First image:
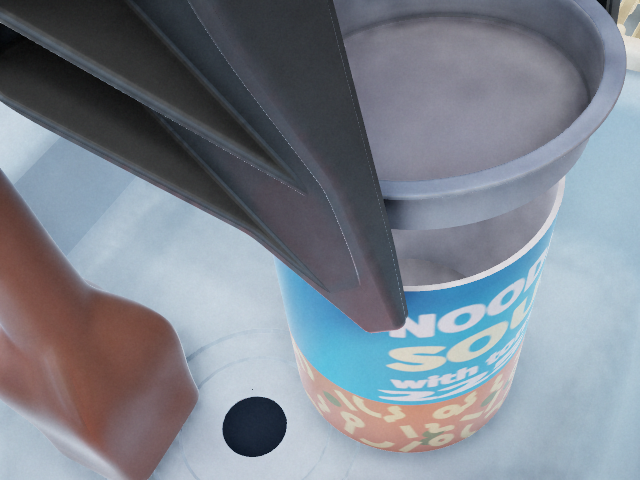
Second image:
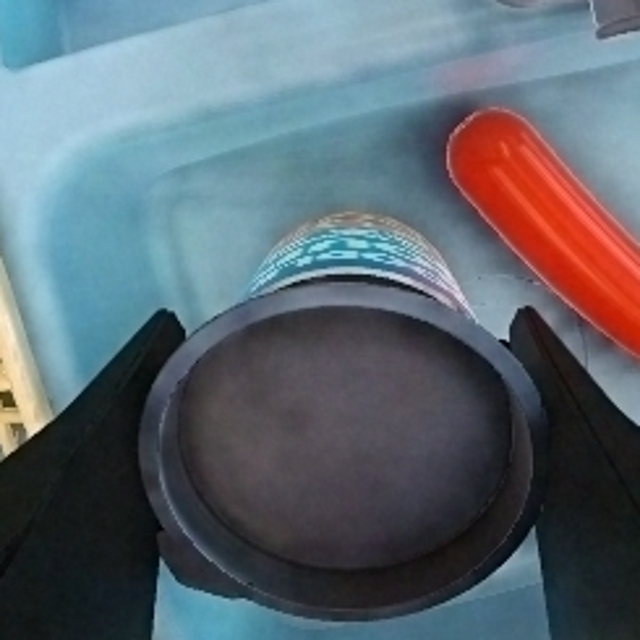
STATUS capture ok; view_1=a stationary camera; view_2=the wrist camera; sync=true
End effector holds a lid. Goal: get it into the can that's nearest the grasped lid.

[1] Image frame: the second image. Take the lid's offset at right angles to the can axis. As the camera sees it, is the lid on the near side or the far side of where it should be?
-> the near side
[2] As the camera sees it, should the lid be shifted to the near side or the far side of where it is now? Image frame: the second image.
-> the far side
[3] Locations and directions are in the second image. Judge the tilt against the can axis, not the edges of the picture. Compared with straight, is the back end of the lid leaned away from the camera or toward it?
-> Away from the camera
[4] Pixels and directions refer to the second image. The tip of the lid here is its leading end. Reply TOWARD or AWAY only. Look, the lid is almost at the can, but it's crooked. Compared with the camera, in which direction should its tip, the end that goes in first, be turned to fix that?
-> AWAY
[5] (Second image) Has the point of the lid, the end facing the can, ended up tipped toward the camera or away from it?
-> Toward the camera
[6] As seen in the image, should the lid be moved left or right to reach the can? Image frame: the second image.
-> Right
